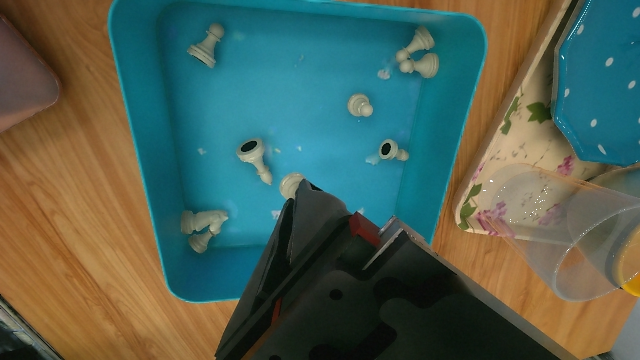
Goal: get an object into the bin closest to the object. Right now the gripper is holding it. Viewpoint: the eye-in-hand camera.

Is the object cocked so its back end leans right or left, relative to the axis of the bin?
right
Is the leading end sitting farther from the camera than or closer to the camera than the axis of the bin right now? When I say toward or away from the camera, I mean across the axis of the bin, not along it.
closer
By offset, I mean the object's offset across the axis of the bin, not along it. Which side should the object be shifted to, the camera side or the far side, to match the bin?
The far side, 3.1 mm.
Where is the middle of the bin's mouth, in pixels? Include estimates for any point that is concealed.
(312, 181)
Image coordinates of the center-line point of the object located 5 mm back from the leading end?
(296, 189)
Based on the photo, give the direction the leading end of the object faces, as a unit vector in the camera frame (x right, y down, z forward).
[-0.46, -0.46, 0.76]
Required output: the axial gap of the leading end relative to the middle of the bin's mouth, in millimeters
4.0 mm
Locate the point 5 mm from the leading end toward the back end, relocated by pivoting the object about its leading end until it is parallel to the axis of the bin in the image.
(293, 189)
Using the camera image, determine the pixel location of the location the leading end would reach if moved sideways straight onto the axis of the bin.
(313, 184)
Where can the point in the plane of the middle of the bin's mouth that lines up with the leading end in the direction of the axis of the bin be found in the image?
(292, 181)
